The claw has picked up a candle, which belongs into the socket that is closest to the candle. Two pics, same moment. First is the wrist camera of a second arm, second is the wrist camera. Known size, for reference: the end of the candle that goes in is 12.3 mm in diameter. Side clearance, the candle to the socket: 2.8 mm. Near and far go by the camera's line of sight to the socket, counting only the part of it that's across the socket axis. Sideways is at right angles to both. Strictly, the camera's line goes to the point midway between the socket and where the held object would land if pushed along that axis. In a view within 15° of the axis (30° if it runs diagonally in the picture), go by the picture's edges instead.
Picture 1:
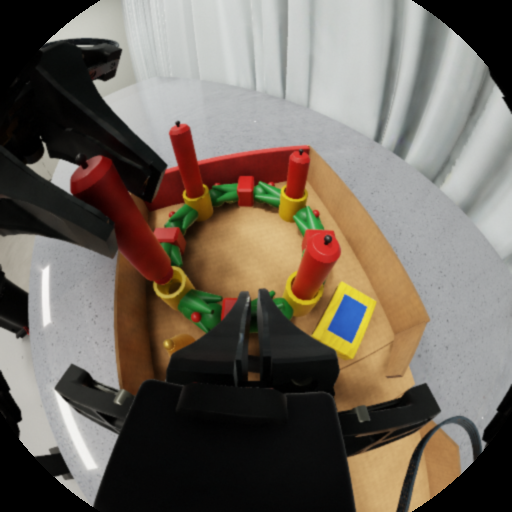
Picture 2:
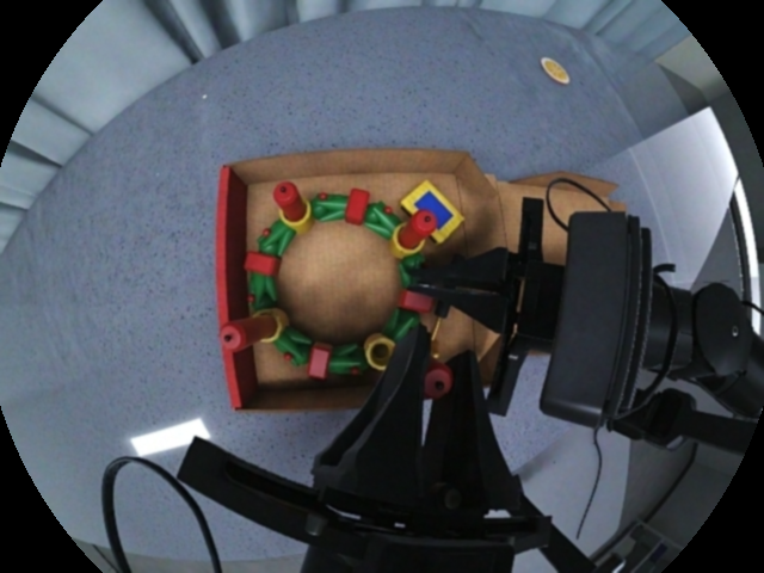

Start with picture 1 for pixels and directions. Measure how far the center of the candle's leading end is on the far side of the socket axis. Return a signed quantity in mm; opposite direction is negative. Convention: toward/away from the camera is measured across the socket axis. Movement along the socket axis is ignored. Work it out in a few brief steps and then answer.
Picture 1: leading end at (164, 275), socket at (169, 281)
Picture 2: leading end at (401, 350), socket at (382, 354)
Let g be the gap along the axis, d the offset away from picture 1's camera, and s the offset to the right in picture 1
s ≈ 0.1 mm
In picture 1 it looks 4.4 mm out along the axis: 0.56 g + 0.83 d = 4.4
In picture 2 it looks 11.4 mm across the axis (right is positive): -0.99 d - 0.11 s = 11.4
Solving: g = 24.9 mm, d = -11.5 mm
Answer: -11.5
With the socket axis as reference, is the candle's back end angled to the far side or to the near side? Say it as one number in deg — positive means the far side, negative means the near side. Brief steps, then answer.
If it were straight, the candle would be seen about 36° from end-on
It's seen about 36° from end-on
Its back end leans 36 - 36 = 0°
Answer: 0
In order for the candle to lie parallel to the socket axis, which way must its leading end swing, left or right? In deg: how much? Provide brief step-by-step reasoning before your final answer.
Leading end at (164, 275)
50 mm back along its center line: (114, 211)
If it were straight, that would be at (115, 209)
The difference has a component of 2.1 px left
At about 2.79 px/mm, that's 2.1 / 2.79 = 0.8 mm
Its back end leans asin(0.8 / 50) = 1° that way, so its leading end points right
Answer: Left, 1°
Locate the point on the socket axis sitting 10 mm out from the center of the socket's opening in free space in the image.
(163, 274)
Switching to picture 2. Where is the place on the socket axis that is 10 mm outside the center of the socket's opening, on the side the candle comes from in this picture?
(384, 356)
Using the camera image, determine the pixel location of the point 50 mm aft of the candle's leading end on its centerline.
(423, 370)
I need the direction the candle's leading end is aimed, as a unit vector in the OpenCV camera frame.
[-0.14, 0.04, 0.99]
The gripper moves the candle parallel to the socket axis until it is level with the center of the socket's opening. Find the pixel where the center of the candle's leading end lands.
(395, 344)
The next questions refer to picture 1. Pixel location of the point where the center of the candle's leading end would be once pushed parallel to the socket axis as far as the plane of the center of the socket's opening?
(179, 292)
